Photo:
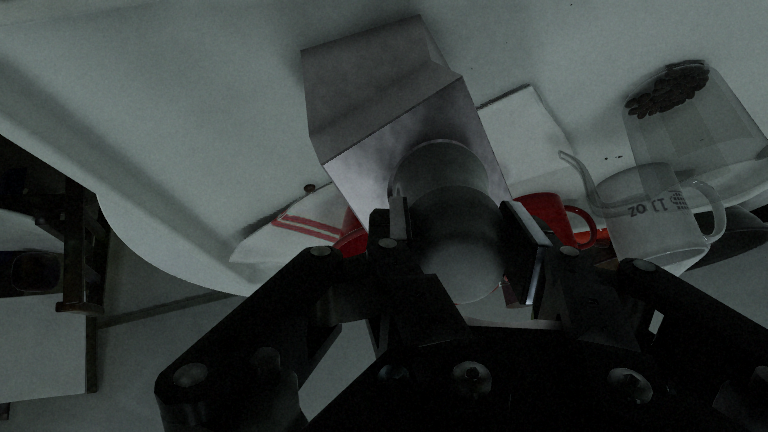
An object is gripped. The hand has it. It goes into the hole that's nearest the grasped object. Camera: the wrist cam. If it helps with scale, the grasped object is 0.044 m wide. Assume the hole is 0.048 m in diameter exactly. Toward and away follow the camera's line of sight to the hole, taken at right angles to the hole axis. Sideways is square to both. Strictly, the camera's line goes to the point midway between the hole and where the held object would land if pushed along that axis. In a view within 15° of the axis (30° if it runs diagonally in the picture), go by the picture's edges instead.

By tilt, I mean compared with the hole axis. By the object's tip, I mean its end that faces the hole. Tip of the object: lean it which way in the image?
Left
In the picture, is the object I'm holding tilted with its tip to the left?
No
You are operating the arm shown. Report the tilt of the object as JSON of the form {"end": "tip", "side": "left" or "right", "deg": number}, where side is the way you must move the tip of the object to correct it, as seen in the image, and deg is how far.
{"end": "tip", "side": "left", "deg": 11}
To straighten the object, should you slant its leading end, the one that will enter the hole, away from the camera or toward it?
toward
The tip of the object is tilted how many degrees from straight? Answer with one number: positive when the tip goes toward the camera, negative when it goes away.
-12°
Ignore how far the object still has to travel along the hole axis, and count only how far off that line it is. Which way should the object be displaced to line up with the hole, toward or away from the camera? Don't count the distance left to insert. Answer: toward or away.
away
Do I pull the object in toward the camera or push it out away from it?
Push it out away from the camera, 3.9 mm.
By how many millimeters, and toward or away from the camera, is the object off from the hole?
3.9 mm toward the camera.
